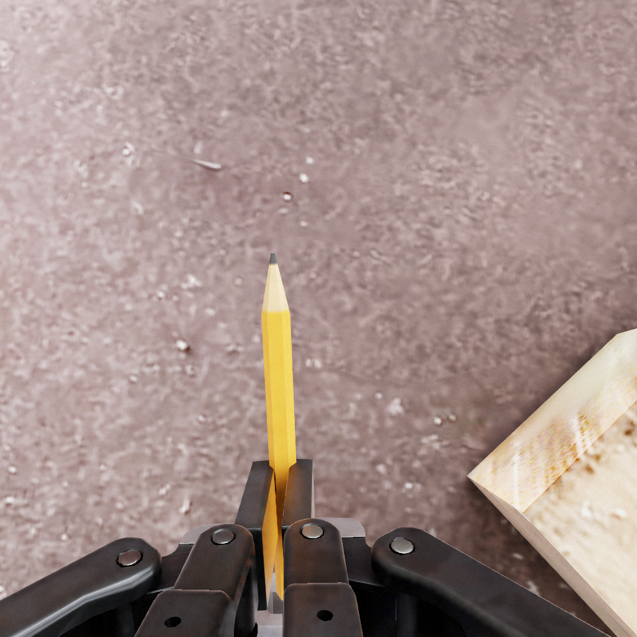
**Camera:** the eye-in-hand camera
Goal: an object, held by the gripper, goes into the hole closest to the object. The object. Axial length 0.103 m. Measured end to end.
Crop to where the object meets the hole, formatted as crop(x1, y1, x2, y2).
crop(230, 537, 330, 637)
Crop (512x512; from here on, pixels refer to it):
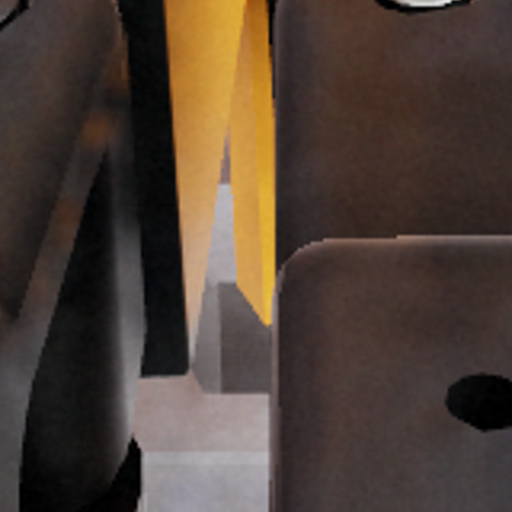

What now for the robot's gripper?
Shift the object 3.0 mm to the left and 1.9 mm further from the camera. Then slide it straight in.
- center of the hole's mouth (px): (252,336)
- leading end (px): (302,282)
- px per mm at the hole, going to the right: 16.6
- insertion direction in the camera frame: [0.01, 0.97, 0.24]
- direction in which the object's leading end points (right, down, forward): [0.03, 0.98, 0.21]
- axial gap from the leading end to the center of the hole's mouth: 5.2 mm
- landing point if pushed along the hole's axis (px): (304,356)
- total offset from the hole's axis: 3.6 mm
